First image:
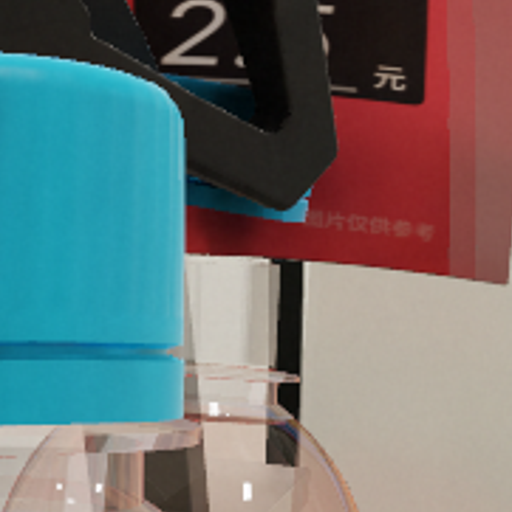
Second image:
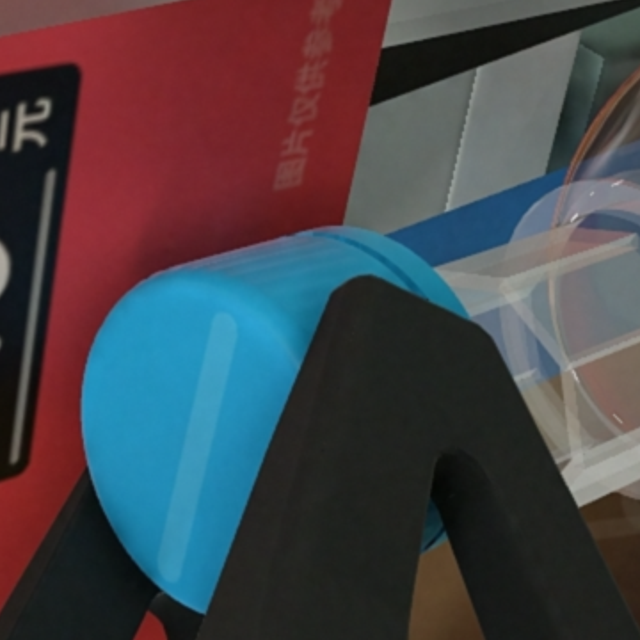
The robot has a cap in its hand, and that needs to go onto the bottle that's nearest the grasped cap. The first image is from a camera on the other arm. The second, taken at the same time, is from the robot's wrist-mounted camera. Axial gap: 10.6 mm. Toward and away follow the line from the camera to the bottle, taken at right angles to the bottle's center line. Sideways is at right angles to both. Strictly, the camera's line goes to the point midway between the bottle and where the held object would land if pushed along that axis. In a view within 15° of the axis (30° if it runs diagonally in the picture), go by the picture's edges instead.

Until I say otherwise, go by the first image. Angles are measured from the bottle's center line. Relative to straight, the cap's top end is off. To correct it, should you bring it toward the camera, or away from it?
away
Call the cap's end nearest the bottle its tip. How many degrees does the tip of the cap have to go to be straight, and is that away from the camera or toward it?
10°, toward the camera
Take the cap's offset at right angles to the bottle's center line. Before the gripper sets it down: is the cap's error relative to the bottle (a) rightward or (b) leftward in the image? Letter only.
a
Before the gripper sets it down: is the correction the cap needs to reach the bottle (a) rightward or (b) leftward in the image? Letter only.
b
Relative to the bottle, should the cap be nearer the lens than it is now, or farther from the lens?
Nearer
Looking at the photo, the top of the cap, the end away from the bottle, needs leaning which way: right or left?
left
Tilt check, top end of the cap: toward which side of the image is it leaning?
Right
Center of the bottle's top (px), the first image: (193,258)
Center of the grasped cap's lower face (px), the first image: (201,200)
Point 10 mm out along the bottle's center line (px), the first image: (194,199)
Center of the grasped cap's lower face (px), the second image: (354,392)
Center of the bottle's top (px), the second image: (482,395)
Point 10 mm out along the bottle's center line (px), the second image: (399,428)
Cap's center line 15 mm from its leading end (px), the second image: (242,434)
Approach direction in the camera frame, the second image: [0.81, -0.19, 0.55]
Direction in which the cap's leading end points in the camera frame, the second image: [0.68, -0.12, 0.72]
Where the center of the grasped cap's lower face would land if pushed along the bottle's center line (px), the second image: (442,359)
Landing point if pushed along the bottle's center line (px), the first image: (200,260)
